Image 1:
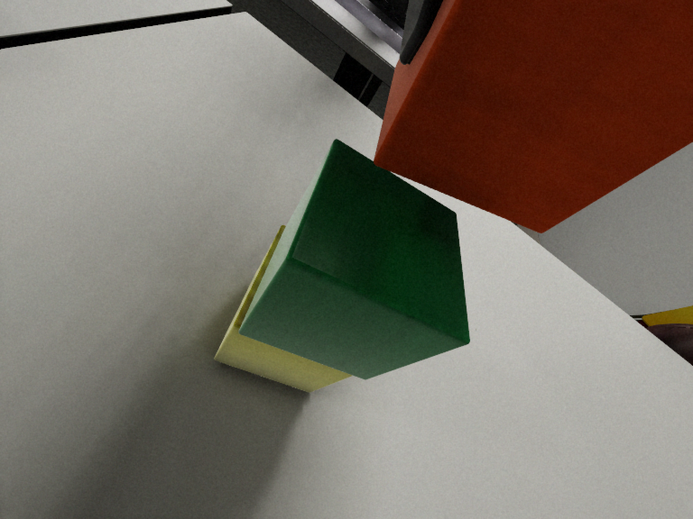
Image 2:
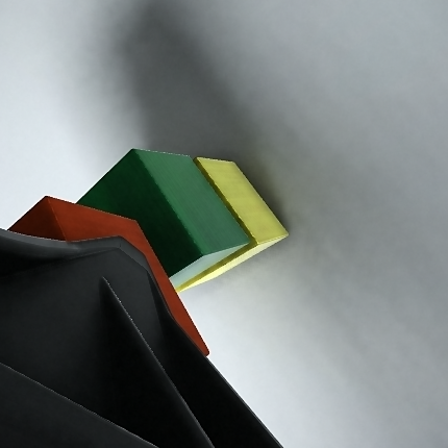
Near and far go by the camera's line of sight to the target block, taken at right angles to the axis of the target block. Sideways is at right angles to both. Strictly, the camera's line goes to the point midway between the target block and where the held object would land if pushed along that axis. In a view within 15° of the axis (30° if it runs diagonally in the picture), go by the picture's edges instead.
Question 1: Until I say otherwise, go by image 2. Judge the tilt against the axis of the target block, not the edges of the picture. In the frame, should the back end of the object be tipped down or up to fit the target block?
down
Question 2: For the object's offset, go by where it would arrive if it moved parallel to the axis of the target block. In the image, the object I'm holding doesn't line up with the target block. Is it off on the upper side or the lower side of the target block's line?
lower
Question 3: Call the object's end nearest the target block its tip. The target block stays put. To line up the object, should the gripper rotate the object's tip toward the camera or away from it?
Rotate the tip 7° toward the camera.
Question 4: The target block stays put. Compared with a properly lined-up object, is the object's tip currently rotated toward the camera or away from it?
The tip is rotated 7° away from the camera.
